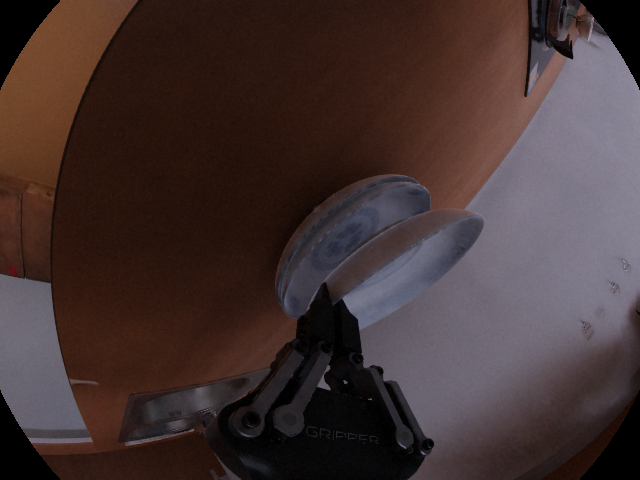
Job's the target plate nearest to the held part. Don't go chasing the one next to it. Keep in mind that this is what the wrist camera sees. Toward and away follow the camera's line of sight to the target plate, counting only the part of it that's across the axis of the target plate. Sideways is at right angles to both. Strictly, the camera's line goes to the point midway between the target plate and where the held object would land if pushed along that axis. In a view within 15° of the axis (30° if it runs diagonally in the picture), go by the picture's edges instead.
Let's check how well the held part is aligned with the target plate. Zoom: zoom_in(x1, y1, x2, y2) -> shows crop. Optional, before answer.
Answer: zoom_in(260, 80, 560, 380)
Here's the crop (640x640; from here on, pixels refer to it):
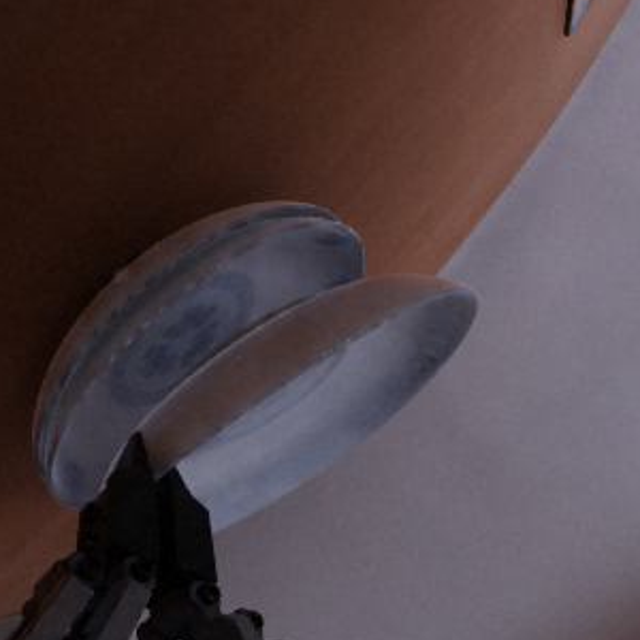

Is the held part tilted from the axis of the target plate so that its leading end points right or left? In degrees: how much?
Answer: right, 8 degrees

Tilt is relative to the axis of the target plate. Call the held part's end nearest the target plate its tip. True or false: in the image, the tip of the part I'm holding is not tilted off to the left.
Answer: True

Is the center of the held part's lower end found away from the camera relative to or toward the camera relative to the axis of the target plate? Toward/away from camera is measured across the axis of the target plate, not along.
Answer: toward
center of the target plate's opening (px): [225, 389]
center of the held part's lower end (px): [257, 382]
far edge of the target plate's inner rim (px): [260, 423]
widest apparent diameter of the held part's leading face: 261 px
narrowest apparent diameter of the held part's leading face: 88 px
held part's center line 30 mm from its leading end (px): [291, 434]
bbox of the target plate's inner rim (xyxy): [53, 227, 362, 508]
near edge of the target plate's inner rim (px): [154, 320]
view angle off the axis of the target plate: 70 degrees
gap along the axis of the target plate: 13.5 mm
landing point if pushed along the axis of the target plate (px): [239, 363]
